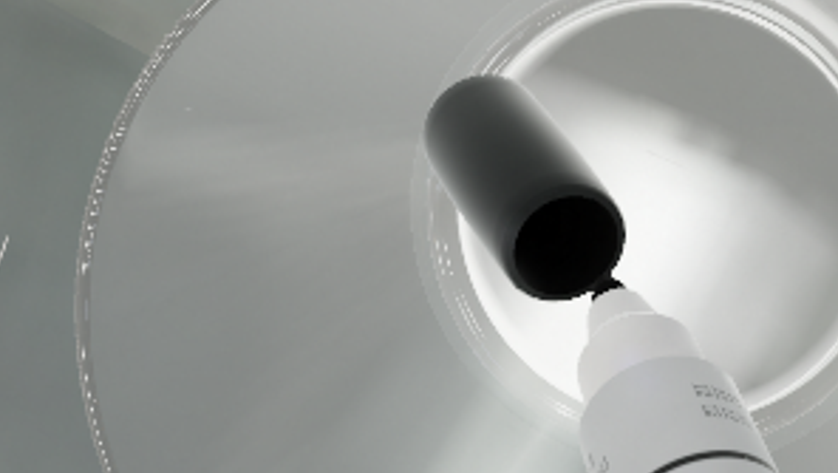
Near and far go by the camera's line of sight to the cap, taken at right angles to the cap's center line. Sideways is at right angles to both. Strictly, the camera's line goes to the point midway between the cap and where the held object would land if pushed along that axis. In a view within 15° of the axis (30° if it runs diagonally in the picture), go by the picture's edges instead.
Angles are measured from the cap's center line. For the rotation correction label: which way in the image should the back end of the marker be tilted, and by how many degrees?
Right, 9°
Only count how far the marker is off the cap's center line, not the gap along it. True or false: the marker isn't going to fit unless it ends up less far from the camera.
False
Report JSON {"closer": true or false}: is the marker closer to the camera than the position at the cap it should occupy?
{"closer": true}
